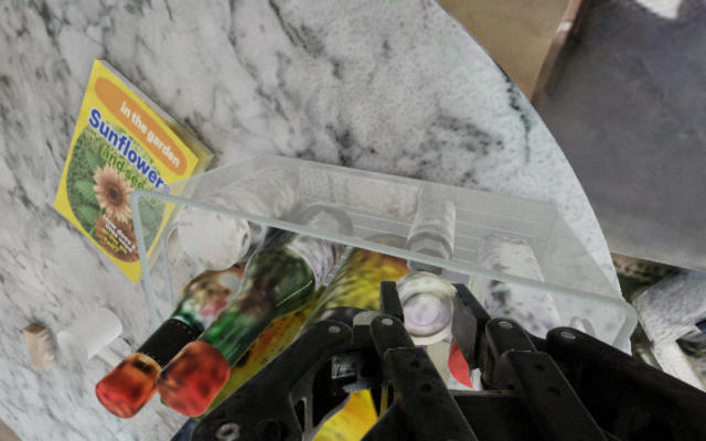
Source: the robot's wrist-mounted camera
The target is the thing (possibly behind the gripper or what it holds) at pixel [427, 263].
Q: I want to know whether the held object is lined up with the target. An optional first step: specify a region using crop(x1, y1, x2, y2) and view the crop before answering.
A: crop(360, 210, 480, 330)
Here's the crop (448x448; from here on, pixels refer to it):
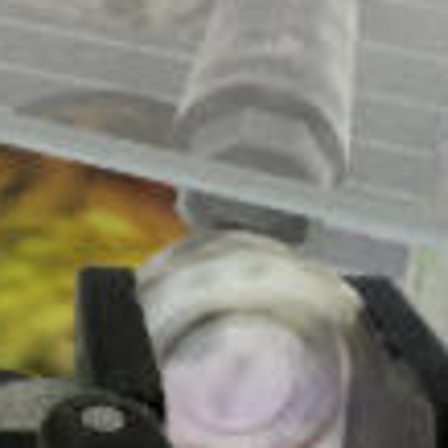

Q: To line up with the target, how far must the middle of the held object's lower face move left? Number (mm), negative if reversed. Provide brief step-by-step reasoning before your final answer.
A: Leading end at [220, 328], target at [251, 202]
Gap along the axis ≈ 35.6 mm
Pushed straight on, it lands at [247, 196]
Its miss has a component of 4.7 px left
Scale that way ≈ 6.68 px/mm
Offset = 4.7 / 6.68 = 0.7 mm
=> -0.7

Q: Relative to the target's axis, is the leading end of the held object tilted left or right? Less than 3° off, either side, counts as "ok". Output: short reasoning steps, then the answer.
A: Leading end at [220, 328]
10 mm back along its center line: [234, 371]
If it were straight, that would be at [210, 374]
The difference has a component of 22.8 px right
At about 8.38 px/mm, that's 22.8 / 8.38 = 2.7 mm
Its rear end leans asin(2.7 / 10) = 16° that way, so its leading end points left
=> Left

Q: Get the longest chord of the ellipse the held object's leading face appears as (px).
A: 222

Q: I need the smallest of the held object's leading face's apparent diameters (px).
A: 191

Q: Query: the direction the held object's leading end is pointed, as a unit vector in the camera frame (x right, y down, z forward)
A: [0.00, -0.32, 0.95]

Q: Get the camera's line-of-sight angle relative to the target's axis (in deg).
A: 29
